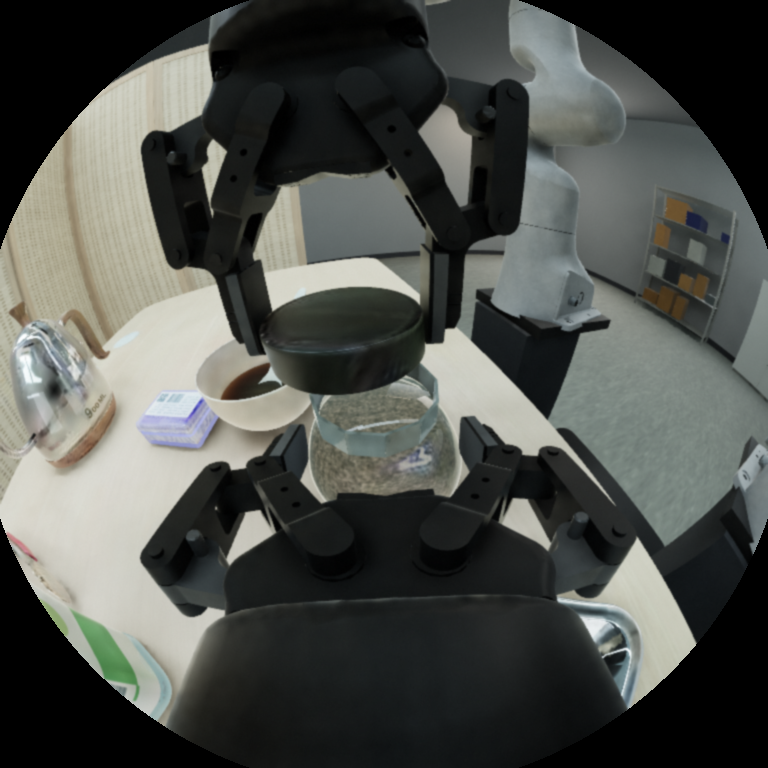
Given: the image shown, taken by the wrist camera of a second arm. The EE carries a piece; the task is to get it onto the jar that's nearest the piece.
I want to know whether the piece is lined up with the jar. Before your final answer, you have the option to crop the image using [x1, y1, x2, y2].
[180, 240, 470, 530]
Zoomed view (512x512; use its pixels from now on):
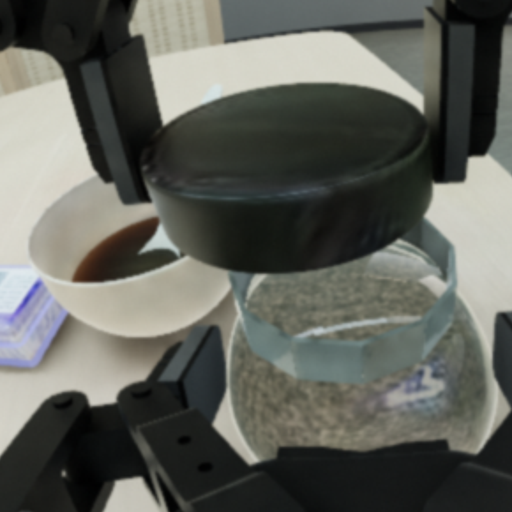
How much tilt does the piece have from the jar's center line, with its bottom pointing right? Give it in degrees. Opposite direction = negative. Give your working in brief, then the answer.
Bottom at [295, 188]
10 mm back along its center line: [290, 151]
If it were straight, that would be at [290, 151]
The difference has a component of 0.2 px left
At about 4.22 px/mm, that's 0.2 / 4.22 = 0.0 mm
Its top leans asin(0.0 / 10) = 0° that way
Answer: 0
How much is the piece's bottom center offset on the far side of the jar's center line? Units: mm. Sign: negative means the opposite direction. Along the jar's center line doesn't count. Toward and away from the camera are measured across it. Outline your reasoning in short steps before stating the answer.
Bottom at [295, 188], jar at [342, 259]
Gap along the axis ≈ 20.8 mm
Pushed straight on, it lands at [303, 255]
Its miss has a component of 8.2 px to the far side
Scale that way ≈ 2.26 px/mm
Offset = 8.2 / 2.26 = 3.6 mm
Answer: +3.6
